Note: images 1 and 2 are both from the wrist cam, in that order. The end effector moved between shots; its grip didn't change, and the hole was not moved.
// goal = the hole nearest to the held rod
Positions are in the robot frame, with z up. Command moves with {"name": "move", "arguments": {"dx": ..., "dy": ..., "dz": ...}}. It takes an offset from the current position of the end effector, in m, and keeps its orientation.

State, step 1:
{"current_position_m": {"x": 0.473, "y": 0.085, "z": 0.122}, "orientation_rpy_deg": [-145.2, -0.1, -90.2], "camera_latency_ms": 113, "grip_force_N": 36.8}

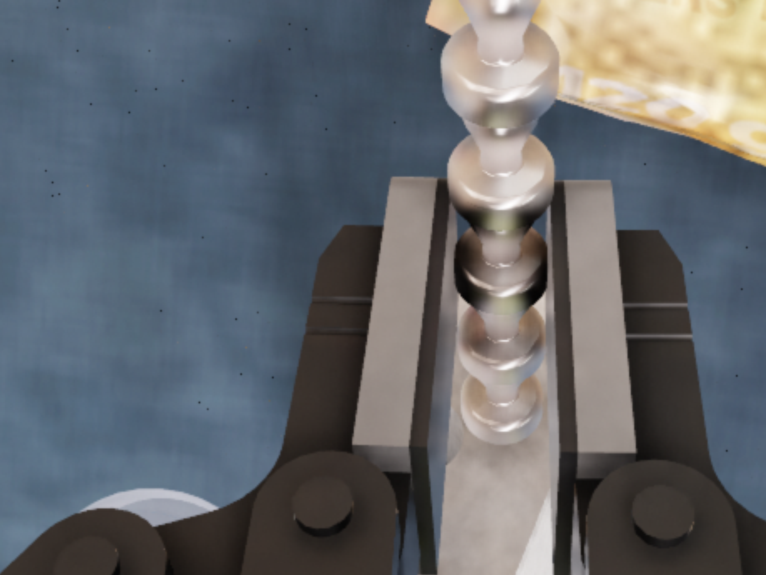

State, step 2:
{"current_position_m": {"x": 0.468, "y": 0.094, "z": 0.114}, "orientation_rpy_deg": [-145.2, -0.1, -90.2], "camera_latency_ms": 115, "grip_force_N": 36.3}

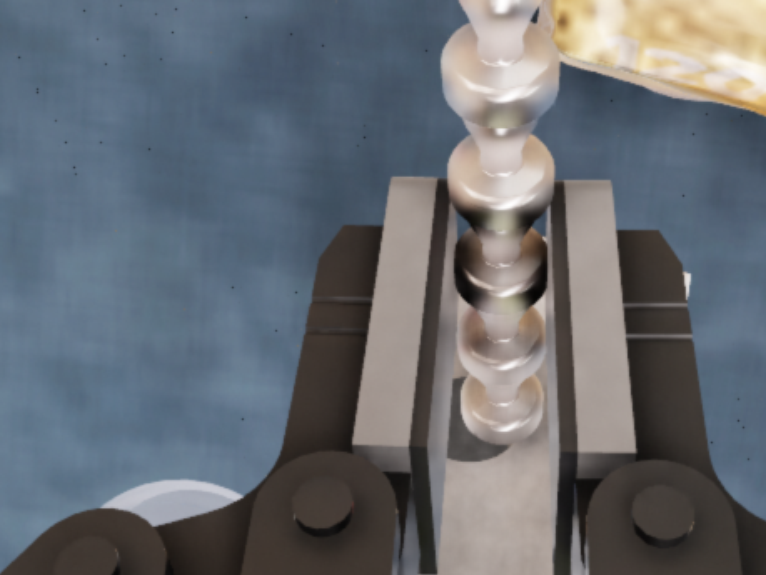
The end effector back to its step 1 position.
{"name": "move", "arguments": {"dx": 0.005, "dy": -0.009, "dz": 0.008}}
